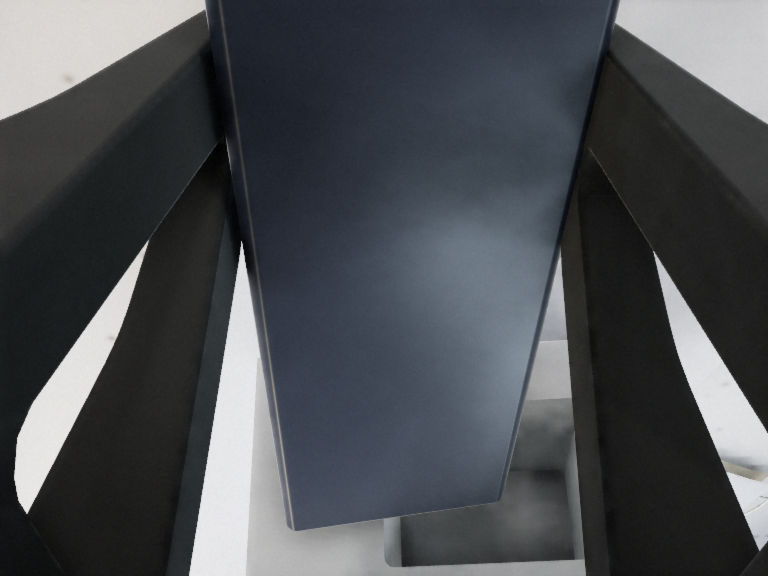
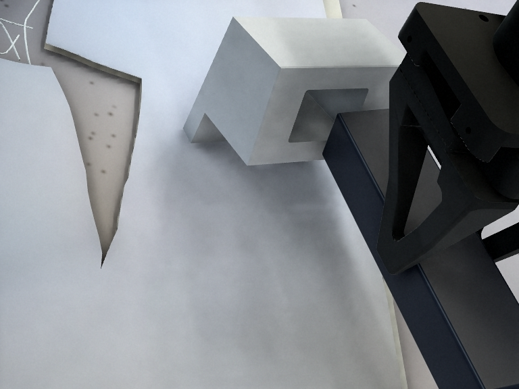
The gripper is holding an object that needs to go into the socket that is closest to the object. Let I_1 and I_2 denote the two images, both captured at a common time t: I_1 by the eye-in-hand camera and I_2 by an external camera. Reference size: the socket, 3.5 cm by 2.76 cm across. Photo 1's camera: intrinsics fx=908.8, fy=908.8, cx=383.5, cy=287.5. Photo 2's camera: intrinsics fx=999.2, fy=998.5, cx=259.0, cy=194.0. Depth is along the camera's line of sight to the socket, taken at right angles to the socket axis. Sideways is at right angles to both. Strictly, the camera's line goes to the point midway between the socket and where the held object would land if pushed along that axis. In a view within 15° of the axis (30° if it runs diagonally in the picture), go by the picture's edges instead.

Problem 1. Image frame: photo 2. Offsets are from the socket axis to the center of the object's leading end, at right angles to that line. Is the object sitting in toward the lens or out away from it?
out

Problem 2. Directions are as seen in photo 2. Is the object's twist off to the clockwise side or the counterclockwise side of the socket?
counterclockwise

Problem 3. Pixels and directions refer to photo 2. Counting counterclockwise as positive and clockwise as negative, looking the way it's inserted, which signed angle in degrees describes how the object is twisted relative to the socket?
8.5°

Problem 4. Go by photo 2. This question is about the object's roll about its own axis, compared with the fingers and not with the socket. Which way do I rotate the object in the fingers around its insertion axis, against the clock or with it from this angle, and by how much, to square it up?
With the clock, 11.4°

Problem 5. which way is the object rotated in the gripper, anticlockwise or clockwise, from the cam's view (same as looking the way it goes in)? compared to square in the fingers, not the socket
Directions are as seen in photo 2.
anticlockwise

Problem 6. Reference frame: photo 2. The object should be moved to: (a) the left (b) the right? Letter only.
a

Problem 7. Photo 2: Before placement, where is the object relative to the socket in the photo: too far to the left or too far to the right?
It's too far to the right.

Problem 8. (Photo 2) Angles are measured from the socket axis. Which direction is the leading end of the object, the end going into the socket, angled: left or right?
right

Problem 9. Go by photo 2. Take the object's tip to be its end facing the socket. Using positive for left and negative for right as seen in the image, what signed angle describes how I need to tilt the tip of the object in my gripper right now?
12.2°
